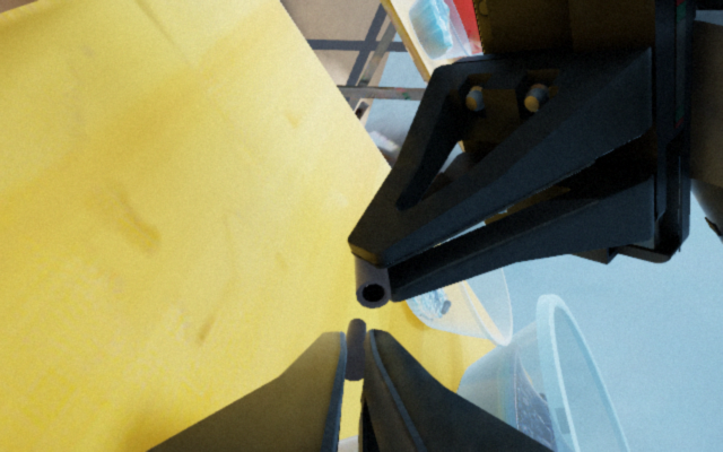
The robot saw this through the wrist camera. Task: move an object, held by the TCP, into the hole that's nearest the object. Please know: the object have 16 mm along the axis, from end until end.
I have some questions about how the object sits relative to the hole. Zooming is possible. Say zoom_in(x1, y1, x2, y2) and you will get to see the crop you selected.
zoom_in(270, 260, 450, 440)
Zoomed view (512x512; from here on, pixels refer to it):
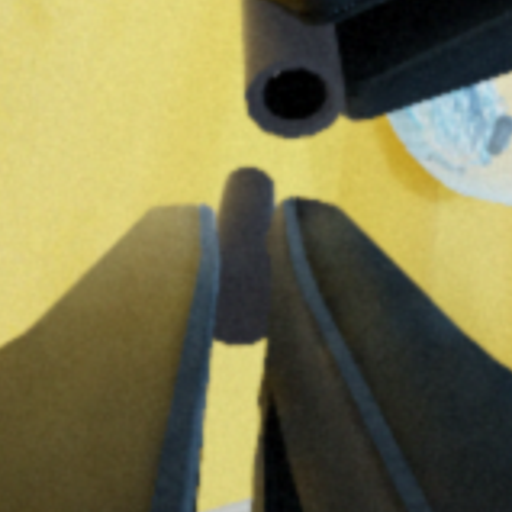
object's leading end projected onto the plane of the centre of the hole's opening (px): (248, 178)
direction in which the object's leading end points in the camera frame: [0.05, -0.35, 0.94]
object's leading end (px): (249, 189)
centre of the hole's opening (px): (295, 99)
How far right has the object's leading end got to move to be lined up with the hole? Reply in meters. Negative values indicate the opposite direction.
0.004
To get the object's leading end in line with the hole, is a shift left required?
no
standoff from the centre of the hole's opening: 0.001 m
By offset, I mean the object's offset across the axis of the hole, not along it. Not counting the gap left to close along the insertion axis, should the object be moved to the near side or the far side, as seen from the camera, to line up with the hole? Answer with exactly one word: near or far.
near
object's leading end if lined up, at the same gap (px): (296, 110)
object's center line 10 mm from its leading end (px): (242, 260)
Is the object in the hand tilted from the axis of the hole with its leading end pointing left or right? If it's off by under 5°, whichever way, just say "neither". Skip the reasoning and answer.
neither
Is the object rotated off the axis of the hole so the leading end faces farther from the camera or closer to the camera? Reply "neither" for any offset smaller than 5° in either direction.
farther
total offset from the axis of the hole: 0.009 m
